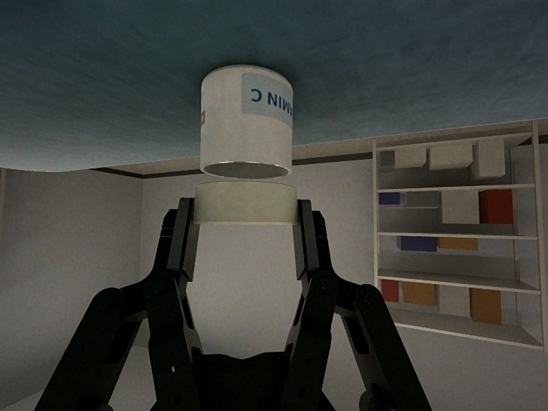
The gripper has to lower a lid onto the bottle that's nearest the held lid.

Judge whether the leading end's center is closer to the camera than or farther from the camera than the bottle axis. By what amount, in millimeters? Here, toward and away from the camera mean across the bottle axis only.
Can't tell exactly from this view: somewhere between 8.0 mm closer and 4.0 mm farther. A closer look or another angle would help.
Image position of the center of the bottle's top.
(246, 171)
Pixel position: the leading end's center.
(247, 188)
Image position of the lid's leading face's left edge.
(196, 187)
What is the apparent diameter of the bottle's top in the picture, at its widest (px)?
91 px
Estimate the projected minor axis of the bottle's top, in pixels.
18 px
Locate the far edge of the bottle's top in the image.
(246, 179)
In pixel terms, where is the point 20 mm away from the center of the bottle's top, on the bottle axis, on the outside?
(246, 208)
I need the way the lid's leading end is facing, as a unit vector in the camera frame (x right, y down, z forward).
[0.01, -1.00, 0.06]
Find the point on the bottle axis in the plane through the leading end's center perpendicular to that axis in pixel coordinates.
(246, 188)
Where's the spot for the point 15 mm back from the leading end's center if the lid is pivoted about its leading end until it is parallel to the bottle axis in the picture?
(246, 216)
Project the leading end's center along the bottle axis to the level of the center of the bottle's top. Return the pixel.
(247, 171)
